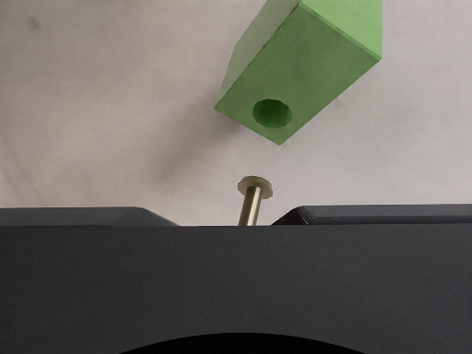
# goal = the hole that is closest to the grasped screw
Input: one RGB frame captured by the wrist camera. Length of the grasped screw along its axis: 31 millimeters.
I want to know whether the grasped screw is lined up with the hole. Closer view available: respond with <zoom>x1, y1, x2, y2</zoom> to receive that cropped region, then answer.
<zoom>190, 70, 410, 290</zoom>
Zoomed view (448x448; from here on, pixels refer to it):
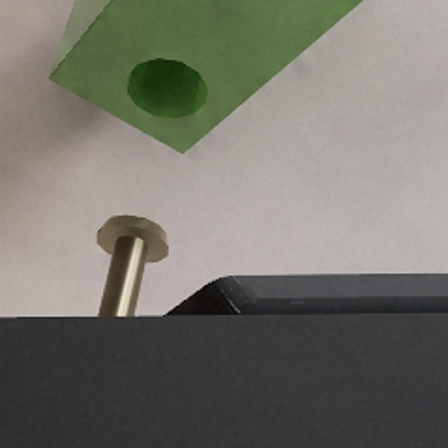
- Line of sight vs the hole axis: 45.5 degrees
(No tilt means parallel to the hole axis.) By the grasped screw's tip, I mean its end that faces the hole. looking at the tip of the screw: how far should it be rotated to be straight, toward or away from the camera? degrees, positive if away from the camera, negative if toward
+5.1°
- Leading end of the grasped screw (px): (136, 226)
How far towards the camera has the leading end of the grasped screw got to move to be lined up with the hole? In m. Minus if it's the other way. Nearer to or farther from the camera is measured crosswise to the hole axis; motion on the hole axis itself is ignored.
-0.0017
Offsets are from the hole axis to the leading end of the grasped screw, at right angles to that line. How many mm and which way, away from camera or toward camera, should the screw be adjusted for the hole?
1.7 mm away from the camera.
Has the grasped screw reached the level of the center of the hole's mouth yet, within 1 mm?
No
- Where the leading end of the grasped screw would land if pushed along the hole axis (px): (168, 82)
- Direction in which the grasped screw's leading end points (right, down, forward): [0.22, -0.84, 0.50]
